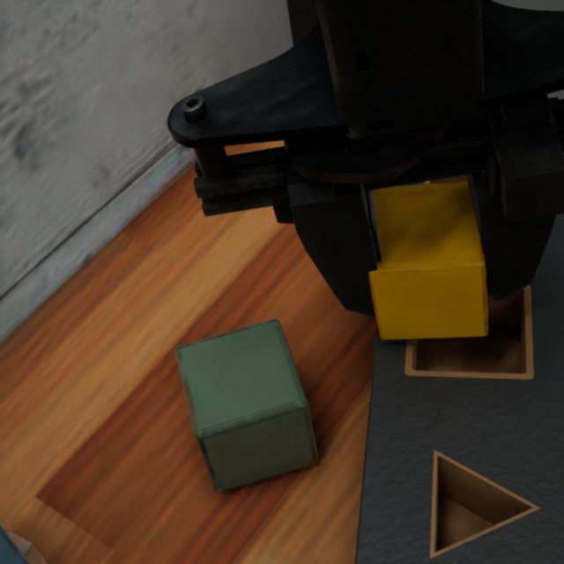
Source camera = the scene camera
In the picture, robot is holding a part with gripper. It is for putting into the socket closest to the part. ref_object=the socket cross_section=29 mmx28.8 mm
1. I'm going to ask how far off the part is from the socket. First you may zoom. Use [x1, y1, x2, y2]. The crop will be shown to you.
[260, 180, 550, 470]
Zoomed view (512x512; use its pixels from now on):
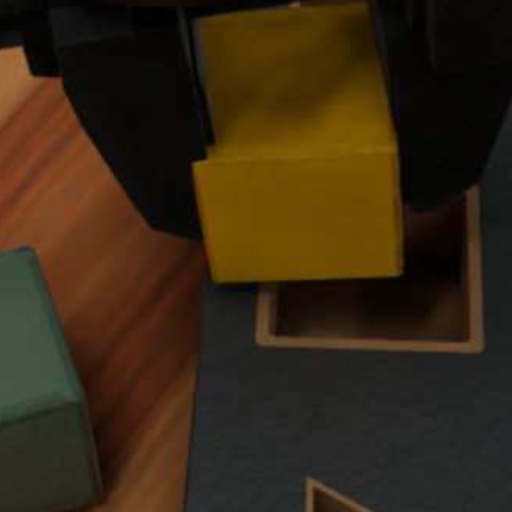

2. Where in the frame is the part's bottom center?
(307, 207)

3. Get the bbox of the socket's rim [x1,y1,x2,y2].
[267, 188, 472, 342]

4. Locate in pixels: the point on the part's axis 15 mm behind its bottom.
(299, 144)

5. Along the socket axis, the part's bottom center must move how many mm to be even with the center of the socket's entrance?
4 mm

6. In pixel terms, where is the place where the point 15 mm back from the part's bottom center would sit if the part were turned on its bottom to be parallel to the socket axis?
(306, 139)

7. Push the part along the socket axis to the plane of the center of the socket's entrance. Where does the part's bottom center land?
(307, 224)

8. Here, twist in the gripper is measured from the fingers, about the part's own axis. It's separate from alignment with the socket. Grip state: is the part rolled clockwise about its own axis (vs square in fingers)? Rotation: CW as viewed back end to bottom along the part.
Yes

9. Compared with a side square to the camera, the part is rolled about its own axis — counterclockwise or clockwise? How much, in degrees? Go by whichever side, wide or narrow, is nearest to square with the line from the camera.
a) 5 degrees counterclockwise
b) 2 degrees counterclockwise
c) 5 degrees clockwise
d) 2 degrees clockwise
c

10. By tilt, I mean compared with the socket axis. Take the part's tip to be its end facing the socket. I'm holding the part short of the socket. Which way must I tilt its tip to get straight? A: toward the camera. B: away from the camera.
A

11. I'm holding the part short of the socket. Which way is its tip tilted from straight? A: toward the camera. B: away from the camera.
B

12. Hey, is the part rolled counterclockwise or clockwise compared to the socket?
Counterclockwise

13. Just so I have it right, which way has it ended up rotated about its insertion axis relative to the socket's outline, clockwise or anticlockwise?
Anticlockwise

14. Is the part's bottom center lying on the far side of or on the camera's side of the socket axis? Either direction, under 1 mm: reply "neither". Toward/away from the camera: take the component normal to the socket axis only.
Far side

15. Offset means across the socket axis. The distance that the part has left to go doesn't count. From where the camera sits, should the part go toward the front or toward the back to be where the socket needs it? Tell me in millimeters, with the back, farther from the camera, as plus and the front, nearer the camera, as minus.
-7 mm

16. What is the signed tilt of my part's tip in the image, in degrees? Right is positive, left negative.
3°

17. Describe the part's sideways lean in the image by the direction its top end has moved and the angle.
Left, 3°

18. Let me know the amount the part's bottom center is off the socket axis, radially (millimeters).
12
